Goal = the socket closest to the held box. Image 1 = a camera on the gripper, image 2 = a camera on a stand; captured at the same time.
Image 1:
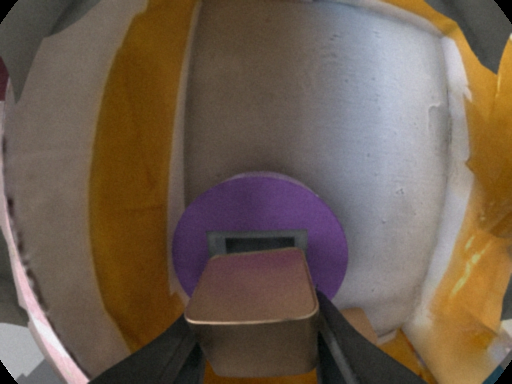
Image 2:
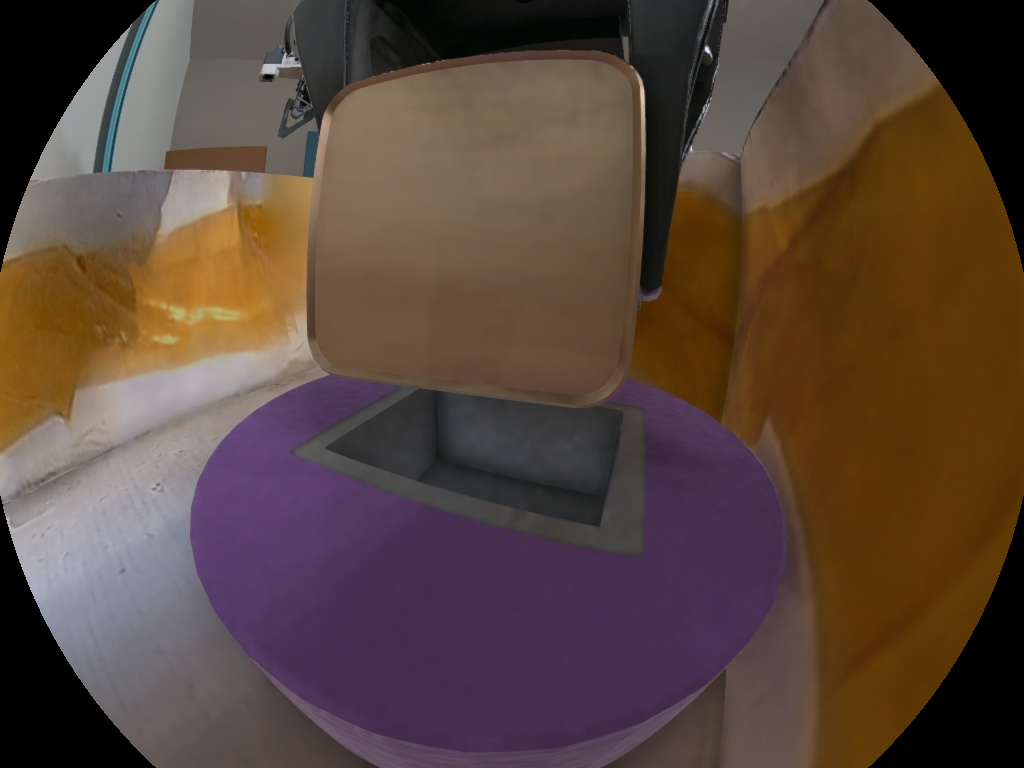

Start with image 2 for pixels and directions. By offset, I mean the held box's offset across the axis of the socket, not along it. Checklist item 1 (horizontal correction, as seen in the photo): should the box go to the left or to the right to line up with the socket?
Right

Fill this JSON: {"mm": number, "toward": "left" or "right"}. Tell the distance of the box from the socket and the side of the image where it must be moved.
{"mm": 2, "toward": "right"}

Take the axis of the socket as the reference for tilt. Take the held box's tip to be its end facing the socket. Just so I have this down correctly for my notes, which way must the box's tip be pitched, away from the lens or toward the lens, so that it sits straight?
Away

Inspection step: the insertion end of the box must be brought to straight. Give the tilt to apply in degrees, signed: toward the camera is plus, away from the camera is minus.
-4.0°

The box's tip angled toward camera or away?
toward

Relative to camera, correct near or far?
Near
